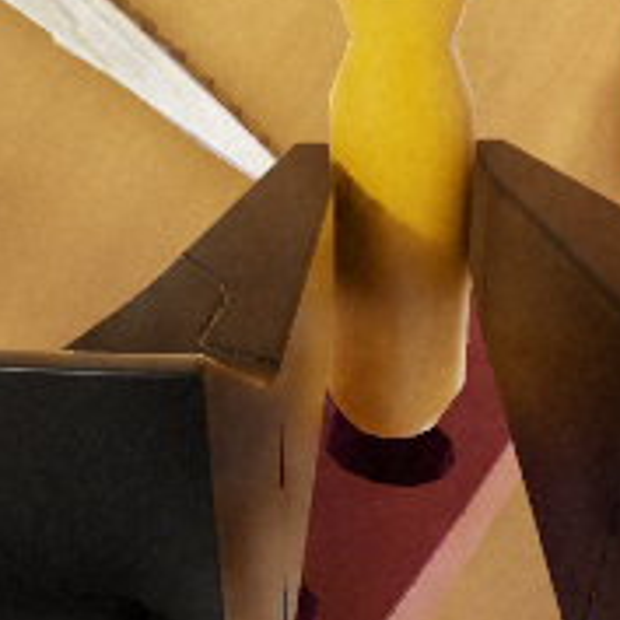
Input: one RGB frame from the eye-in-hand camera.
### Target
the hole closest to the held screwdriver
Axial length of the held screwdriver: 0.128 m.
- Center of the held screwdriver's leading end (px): [392, 415]
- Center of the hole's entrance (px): [388, 443]
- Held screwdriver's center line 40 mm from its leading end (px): [401, 117]
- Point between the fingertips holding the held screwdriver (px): [383, 184]
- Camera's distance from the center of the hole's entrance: 14.0 cm
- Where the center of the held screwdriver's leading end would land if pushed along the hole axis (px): [374, 477]
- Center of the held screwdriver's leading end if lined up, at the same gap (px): [405, 382]
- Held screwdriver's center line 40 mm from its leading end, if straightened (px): [471, 117]
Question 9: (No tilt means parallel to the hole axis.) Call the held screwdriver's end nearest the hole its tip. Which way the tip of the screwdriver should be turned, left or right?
It should be turned to the left.
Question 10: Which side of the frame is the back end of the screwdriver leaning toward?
Left
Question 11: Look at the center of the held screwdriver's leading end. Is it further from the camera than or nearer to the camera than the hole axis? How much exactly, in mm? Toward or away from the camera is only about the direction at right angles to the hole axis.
Nearer, 8.4 mm
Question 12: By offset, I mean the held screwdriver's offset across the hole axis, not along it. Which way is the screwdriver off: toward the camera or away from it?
Toward the camera, 8.4 mm.
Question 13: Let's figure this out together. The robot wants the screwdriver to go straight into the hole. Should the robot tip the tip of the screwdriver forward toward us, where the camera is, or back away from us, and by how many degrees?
Forward toward us, 5 degrees.
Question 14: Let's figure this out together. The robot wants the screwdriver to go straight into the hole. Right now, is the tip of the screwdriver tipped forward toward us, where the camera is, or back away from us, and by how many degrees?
Back away from us, 5 degrees.
